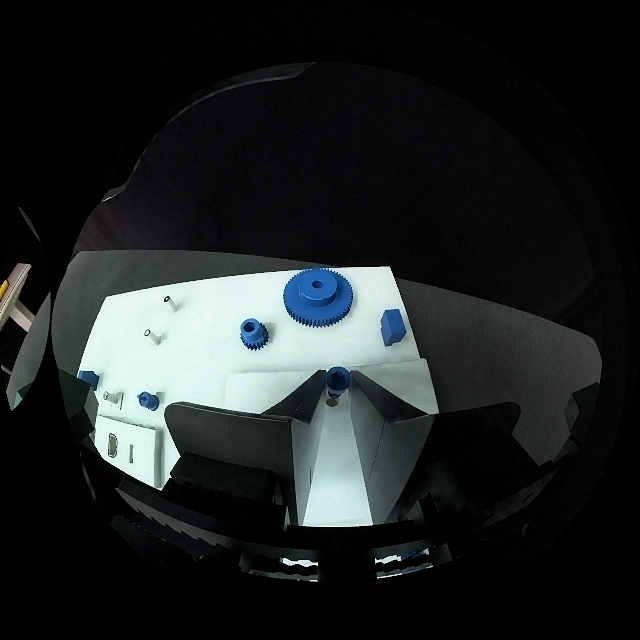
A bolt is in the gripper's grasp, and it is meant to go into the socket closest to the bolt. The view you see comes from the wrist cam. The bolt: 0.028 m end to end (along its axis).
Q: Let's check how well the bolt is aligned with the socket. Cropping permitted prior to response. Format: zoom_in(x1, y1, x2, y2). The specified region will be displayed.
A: zoom_in(300, 340, 400, 440)
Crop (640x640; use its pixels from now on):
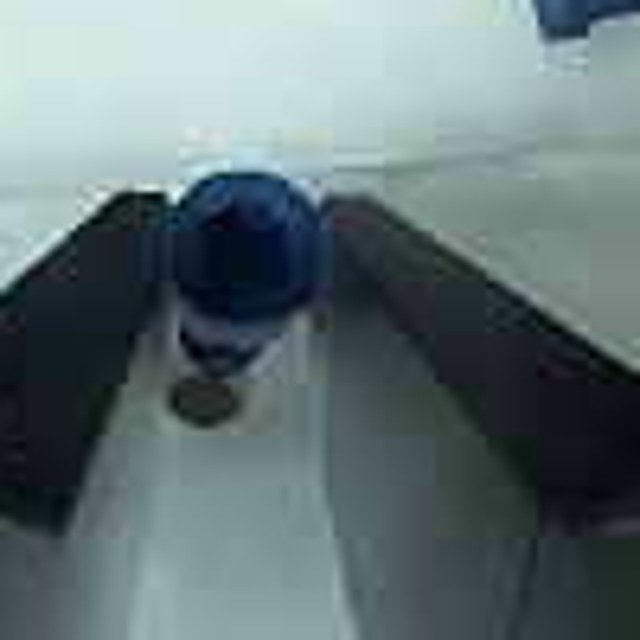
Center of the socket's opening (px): [206, 385]
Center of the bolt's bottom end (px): [220, 333]
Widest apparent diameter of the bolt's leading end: 87 px
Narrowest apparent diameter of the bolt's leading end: 82 px
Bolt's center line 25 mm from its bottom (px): [241, 257]
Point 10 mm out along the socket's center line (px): [211, 364]
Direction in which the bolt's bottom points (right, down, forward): [-0.01, 0.54, 0.84]
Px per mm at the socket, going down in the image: 9.3
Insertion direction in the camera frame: [0.00, 0.54, 0.84]

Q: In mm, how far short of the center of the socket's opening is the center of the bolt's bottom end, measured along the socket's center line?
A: Can't tell exactly when looking along the axis: roughly 11 to 27 mm. A side view would settle it.
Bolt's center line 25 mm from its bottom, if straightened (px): [238, 256]
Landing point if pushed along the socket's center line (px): [211, 370]

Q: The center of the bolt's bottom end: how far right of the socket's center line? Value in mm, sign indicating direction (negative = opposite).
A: +0.6

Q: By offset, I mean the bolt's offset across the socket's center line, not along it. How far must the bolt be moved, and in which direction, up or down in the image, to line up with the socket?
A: 1.6 mm down

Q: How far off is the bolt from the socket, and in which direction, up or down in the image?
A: 1.6 mm up

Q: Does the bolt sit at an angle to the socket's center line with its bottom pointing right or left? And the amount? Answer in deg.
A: Left, 1 degree
